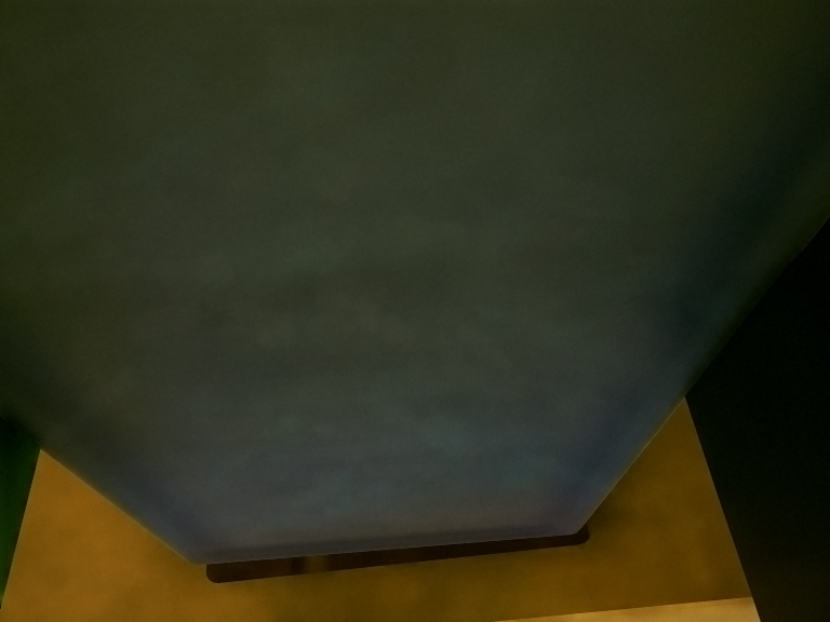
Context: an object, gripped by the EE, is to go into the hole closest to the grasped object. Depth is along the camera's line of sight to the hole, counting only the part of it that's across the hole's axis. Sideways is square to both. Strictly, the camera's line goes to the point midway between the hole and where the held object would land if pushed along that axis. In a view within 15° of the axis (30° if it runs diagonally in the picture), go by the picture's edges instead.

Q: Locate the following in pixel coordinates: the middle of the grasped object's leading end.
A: [378, 436]

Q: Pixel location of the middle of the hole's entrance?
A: [391, 455]

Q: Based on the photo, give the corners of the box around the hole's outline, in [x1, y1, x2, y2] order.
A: [204, 338, 594, 584]

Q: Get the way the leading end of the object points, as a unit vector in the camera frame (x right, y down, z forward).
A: [0.00, 0.42, 0.91]

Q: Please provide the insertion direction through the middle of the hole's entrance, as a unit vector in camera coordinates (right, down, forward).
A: [0.20, 0.59, 0.78]

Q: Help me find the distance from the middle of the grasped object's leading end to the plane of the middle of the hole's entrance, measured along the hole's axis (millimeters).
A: 8.9

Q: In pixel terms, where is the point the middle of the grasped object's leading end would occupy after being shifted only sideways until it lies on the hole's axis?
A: [377, 424]

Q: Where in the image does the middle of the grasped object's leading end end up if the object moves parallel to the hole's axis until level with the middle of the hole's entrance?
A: [392, 467]

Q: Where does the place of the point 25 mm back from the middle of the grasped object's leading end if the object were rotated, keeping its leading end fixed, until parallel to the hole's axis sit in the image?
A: [327, 329]

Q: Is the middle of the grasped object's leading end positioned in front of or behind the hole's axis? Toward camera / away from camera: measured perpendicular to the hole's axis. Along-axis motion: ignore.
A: In front

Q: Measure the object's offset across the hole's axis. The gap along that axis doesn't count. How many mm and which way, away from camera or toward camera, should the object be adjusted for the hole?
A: 1.8 mm away from the camera.

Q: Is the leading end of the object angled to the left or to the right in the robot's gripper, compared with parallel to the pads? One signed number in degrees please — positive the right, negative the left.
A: -1

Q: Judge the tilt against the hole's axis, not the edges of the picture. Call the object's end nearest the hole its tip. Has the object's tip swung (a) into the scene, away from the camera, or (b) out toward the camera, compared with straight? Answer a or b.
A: a

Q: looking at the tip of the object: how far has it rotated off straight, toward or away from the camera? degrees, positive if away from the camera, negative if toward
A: +16°

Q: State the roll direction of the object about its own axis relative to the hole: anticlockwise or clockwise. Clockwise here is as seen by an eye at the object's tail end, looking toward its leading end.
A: Anticlockwise

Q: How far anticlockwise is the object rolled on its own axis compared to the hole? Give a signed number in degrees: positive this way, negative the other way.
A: +2
